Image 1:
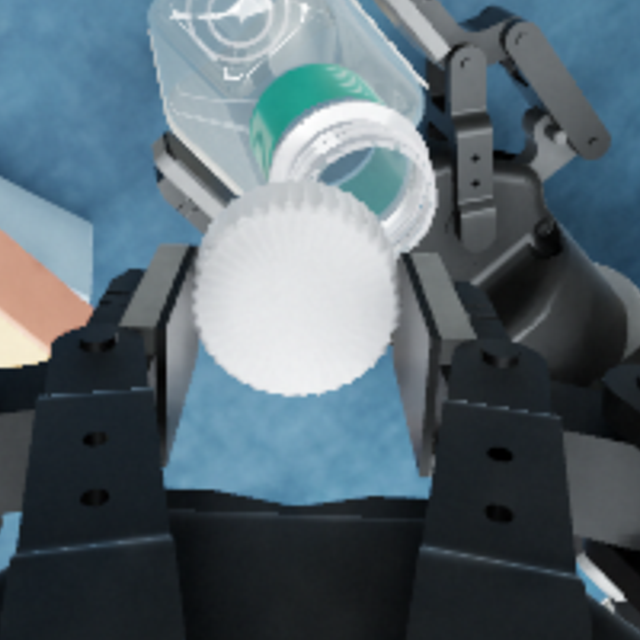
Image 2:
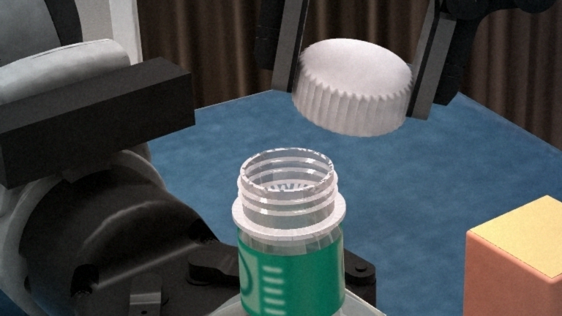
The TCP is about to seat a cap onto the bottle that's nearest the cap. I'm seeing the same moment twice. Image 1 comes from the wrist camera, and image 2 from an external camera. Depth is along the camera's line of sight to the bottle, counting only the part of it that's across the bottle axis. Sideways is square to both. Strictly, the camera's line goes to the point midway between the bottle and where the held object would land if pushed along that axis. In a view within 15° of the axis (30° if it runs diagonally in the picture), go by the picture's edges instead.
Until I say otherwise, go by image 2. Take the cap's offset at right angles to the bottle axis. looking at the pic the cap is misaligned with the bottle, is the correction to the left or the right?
to the left
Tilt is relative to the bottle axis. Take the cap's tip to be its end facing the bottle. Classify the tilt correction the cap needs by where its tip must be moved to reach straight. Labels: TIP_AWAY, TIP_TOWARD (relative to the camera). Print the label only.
TIP_TOWARD
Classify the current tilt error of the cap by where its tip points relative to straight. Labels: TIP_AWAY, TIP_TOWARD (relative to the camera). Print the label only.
TIP_AWAY
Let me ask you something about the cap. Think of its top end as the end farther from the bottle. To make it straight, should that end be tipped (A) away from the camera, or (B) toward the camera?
A
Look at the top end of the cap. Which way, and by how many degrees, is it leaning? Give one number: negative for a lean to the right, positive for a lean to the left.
-12°
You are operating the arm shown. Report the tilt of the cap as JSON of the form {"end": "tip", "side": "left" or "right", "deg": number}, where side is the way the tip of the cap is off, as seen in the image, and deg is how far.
{"end": "tip", "side": "left", "deg": 12}
